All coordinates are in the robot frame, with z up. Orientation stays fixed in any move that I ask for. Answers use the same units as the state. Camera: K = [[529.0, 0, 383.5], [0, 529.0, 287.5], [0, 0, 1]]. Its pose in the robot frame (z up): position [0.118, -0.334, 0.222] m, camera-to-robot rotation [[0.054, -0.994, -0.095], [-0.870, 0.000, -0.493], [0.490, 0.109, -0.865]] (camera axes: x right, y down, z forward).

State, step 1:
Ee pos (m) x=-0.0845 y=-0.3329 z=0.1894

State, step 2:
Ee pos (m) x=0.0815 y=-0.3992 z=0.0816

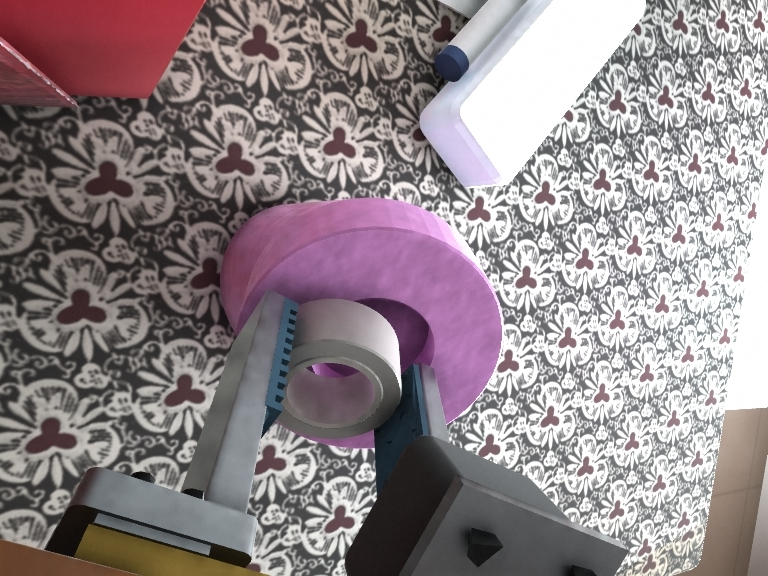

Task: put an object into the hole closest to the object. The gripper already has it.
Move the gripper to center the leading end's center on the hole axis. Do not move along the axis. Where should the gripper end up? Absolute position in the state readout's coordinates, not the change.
x=0.0781 y=-0.4114 z=0.0850
